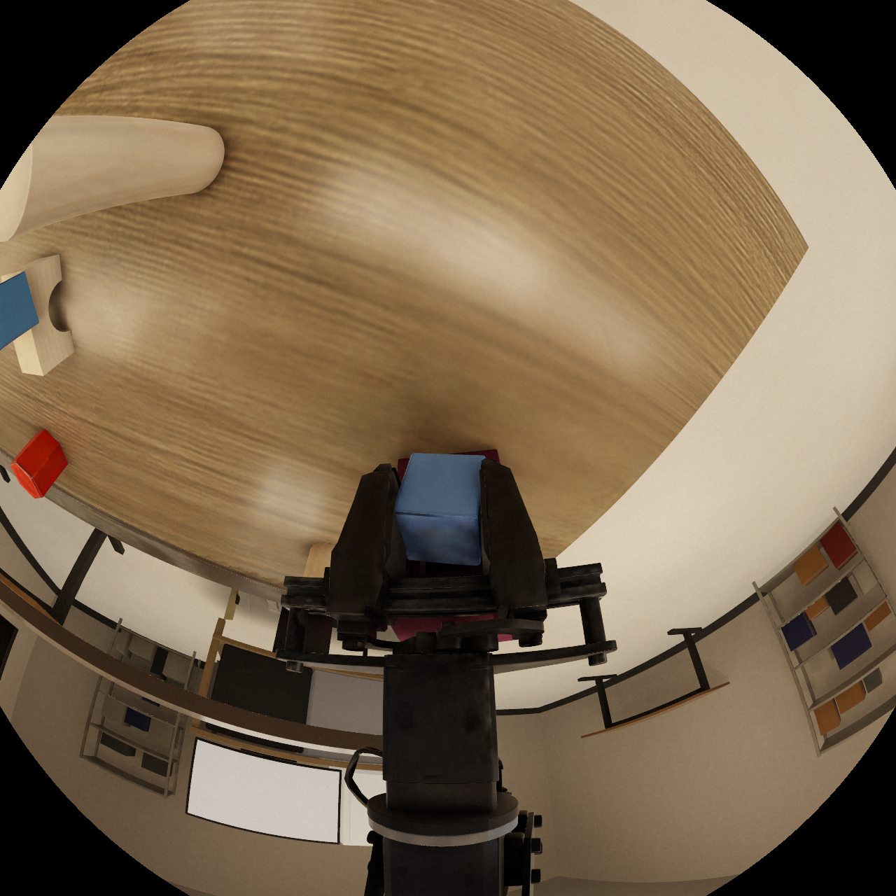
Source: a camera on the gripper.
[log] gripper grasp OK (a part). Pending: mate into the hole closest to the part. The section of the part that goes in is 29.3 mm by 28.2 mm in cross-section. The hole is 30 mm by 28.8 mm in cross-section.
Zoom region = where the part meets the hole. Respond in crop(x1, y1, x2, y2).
crop(370, 460, 530, 620)
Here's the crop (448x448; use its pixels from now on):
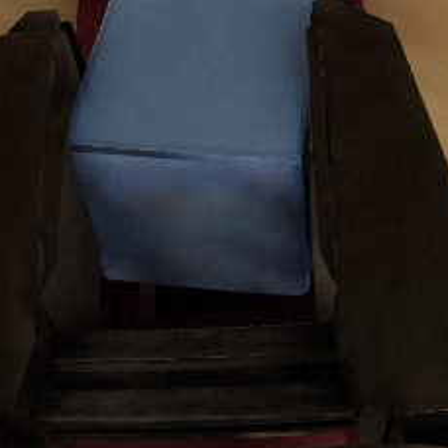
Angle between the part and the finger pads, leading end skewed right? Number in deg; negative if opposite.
1
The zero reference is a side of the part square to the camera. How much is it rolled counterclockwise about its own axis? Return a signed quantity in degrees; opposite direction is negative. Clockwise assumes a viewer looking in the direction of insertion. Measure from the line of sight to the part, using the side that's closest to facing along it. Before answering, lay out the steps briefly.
Across its leading end, its midline runs from [125, 198] to [319, 211]
Square to the camera, that would run from [123, 221] to [317, 188]
So it's rolled about 17° clockwise
=> -17
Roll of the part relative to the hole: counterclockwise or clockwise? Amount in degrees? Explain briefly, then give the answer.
Across its leading end, its midline runs from [125, 198] to [319, 211]
Matched to the hole, that would run from [122, 214] to [319, 195]
So it's rolled about 12° clockwise
=> 12° clockwise
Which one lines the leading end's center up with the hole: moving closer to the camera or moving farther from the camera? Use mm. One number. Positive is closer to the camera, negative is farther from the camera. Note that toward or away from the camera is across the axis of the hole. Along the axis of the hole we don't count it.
1.0
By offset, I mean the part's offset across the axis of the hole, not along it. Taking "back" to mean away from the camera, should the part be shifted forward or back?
forward
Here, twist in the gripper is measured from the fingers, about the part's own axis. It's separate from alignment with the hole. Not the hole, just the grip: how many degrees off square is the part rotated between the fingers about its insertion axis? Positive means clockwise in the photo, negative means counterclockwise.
10°
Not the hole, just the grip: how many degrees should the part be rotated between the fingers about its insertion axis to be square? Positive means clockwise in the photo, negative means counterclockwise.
-10°
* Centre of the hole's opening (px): [240, 223]
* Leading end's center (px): [220, 205]
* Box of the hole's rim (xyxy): [140, 136, 353, 319]
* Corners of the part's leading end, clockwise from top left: [145, 123], [328, 132], [308, 299], [102, 282]
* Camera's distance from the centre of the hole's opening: 14.5 cm
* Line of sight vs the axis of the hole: 36°
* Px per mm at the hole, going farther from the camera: 5.5
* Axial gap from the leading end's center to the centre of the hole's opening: 3.5 mm
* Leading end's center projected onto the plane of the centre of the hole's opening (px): [222, 219]
